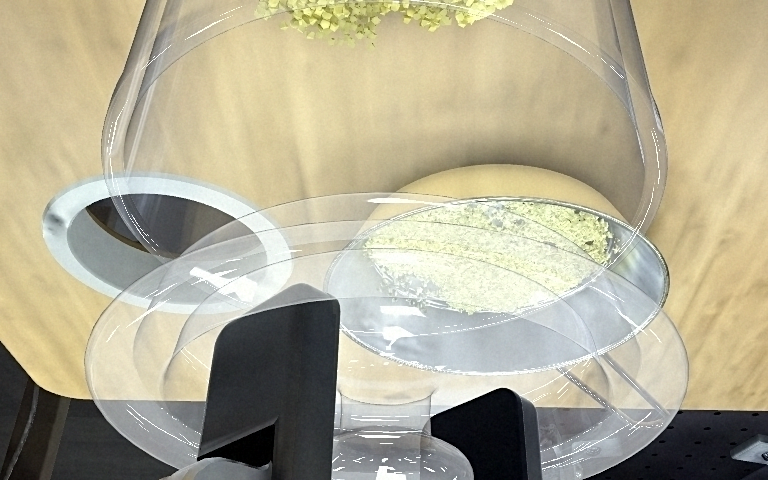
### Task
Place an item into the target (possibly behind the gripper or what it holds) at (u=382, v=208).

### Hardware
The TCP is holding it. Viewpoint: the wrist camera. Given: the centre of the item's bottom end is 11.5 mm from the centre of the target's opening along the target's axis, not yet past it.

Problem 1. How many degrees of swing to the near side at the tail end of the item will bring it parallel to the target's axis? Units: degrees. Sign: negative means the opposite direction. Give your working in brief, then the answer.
If it were straight, the item would be seen about 61° from end-on
It's seen about 60° from end-on
Its tail end leans 61 - 60 = 1° to the near side, so its leading end points to the far side
=> -1

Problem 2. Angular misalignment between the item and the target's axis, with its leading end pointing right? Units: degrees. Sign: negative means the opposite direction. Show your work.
Leading end at (386, 327)
20 mm back along its center line: (385, 442)
If it were straight, that would be at (382, 443)
The difference has a component of 2.2 px right
At about 6.55 px/mm, that's 2.2 / 6.55 = 0.3 mm
Its tail end leans asin(0.3 / 20) = 1° that way, so its leading end points left
=> -1

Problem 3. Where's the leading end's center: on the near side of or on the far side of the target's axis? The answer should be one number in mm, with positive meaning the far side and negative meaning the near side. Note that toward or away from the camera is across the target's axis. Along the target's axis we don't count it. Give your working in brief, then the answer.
Leading end at (386, 327), target at (382, 208)
Gap along the axis ≈ 11.5 mm
Pushed straight in, it lands at (388, 269)
Its miss has a component of 60.1 px to the far side
Scale that way ≈ 3.44 px/mm
Offset = 60.1 / 3.44 = 17.5 mm
=> +17.5

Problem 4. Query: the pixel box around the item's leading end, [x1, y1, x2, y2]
[158, 185, 618, 420]
